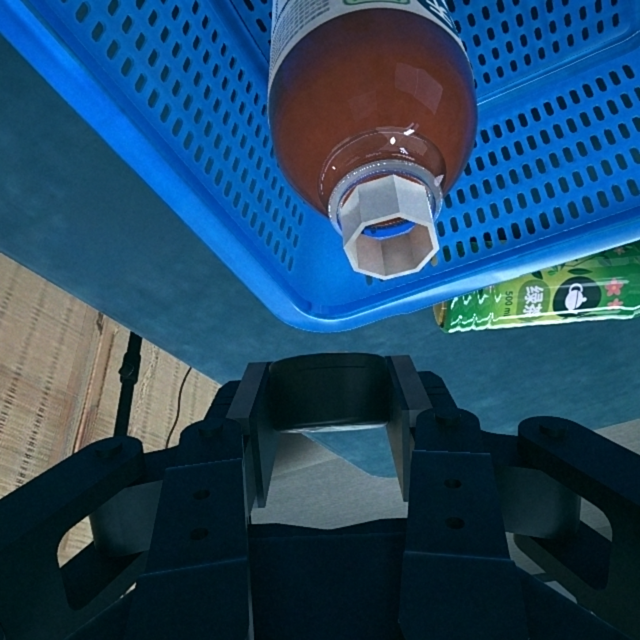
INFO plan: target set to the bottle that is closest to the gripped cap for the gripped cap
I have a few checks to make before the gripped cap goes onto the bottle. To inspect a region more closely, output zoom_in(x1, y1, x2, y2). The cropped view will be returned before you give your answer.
zoom_in(180, 160, 570, 550)
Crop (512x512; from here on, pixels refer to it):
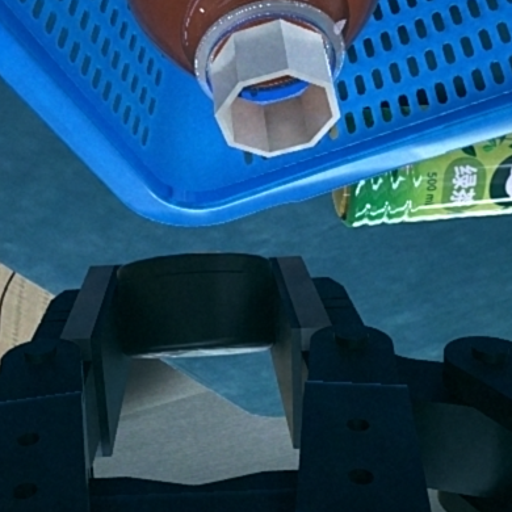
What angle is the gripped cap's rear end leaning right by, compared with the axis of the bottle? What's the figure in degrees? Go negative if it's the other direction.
-2
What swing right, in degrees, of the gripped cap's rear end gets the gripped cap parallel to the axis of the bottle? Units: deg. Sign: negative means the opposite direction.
+2
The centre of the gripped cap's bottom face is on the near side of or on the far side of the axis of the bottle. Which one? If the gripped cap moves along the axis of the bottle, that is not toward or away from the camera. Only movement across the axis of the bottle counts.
Far side
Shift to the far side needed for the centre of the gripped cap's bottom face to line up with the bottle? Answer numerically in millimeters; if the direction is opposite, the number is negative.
-14.7
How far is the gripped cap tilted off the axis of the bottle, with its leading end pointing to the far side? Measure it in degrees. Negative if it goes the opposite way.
-22
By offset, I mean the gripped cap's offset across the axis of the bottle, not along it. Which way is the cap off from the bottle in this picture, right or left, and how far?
Left, 19.7 mm
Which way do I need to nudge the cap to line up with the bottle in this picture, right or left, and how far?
Right, 19.7 mm
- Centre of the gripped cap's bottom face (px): [194, 266]
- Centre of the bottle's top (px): [278, 116]
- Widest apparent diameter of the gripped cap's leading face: 154 px
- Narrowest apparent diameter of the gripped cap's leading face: 26 px
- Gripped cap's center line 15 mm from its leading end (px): [198, 342]
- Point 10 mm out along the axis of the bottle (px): [284, 154]
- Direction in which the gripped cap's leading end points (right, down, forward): [-0.05, -0.97, 0.24]
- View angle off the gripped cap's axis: 81 degrees
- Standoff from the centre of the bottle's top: 23.9 mm
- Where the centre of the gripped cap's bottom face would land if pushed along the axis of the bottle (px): [188, 172]
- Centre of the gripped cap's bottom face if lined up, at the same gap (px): [293, 213]
